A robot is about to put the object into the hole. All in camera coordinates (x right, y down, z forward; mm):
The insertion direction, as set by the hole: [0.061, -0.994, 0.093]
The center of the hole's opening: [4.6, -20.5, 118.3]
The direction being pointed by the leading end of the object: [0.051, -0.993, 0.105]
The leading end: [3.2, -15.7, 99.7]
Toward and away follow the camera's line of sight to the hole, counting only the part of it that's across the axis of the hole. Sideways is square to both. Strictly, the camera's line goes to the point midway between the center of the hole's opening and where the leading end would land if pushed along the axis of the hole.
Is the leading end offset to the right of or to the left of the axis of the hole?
left

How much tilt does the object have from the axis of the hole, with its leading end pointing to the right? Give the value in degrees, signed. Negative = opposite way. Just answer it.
-1

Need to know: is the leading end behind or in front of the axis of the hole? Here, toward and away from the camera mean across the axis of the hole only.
in front

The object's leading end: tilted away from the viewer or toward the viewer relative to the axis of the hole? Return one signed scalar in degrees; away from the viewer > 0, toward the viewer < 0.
1
